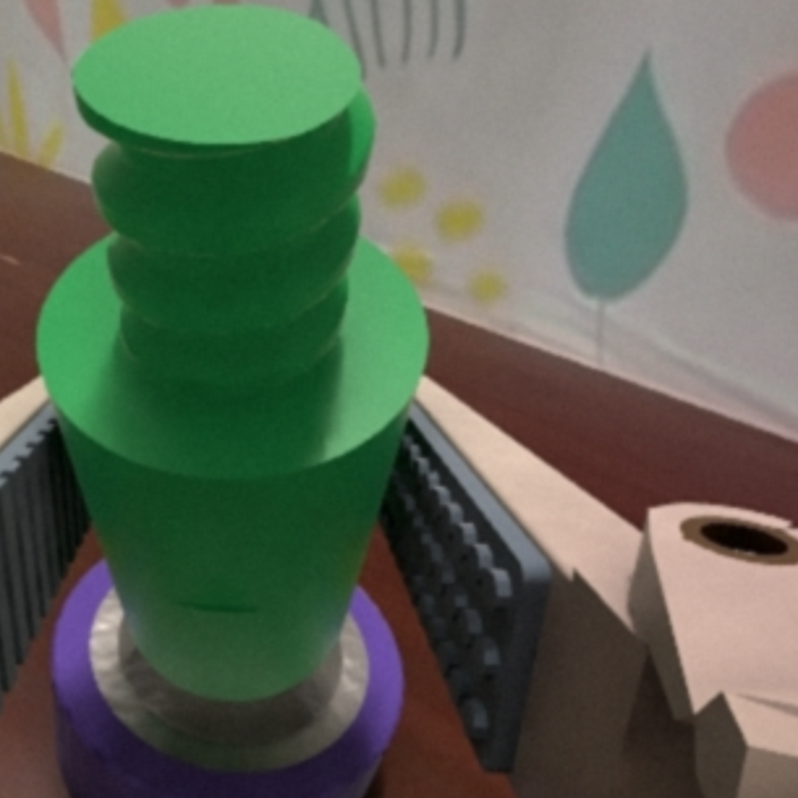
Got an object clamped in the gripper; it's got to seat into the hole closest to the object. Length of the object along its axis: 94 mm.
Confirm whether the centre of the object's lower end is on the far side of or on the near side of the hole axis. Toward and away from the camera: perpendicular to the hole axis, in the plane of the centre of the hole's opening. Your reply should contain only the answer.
far side
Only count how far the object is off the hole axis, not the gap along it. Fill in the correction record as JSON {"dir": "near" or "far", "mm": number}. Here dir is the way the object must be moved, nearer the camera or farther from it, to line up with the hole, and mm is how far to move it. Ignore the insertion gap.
{"dir": "near", "mm": 3.0}
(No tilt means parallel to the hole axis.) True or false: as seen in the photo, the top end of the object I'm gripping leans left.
True
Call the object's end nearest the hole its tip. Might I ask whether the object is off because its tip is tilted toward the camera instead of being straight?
No
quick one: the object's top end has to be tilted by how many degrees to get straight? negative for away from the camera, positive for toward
-19°
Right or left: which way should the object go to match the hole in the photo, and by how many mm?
Right, 1.2 mm
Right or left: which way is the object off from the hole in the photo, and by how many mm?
Left, 1.2 mm
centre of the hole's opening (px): (231, 641)
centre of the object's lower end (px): (235, 589)
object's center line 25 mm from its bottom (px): (234, 520)
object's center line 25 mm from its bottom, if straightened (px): (255, 485)
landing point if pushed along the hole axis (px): (227, 628)
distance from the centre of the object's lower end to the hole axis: 3.2 mm
